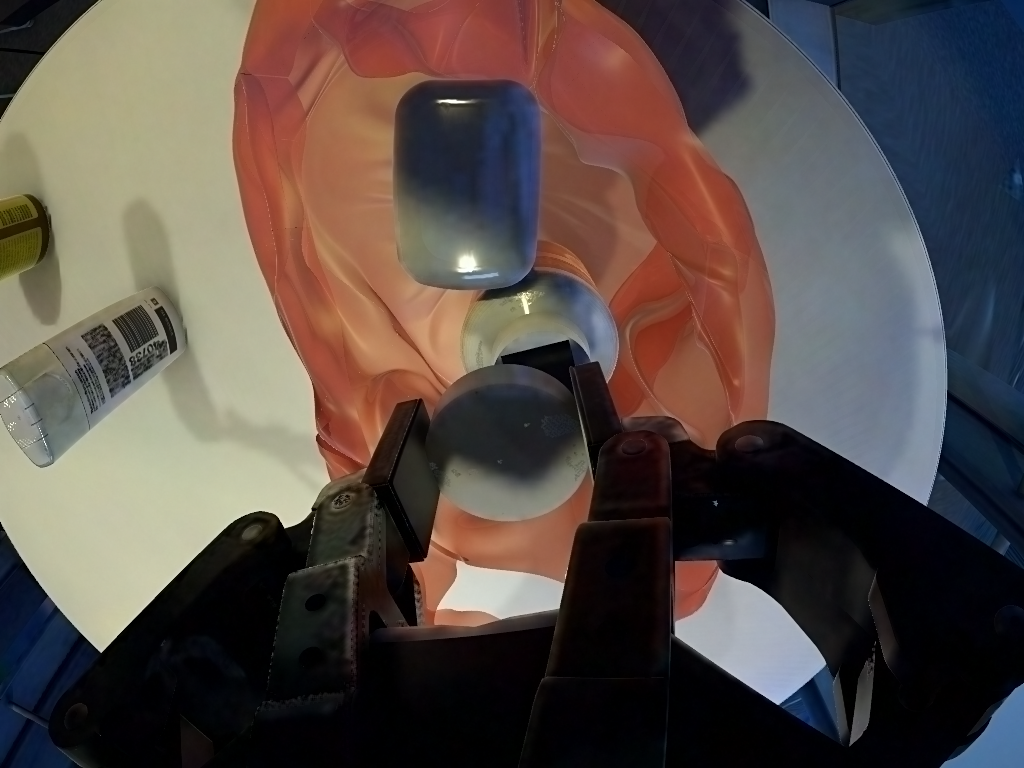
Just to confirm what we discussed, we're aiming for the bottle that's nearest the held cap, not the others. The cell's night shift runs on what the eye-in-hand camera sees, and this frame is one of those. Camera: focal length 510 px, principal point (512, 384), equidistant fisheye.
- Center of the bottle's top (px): (543, 378)
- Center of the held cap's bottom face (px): (507, 435)
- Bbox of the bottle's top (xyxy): [492, 331, 593, 422]
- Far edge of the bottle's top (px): (544, 422)
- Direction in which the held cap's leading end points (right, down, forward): [0.00, -0.43, 0.90]
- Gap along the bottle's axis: 30.5 mm
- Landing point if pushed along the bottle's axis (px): (509, 382)
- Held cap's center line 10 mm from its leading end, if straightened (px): (507, 457)
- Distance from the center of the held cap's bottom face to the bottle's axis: 10.5 mm
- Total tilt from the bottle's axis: 0 deg
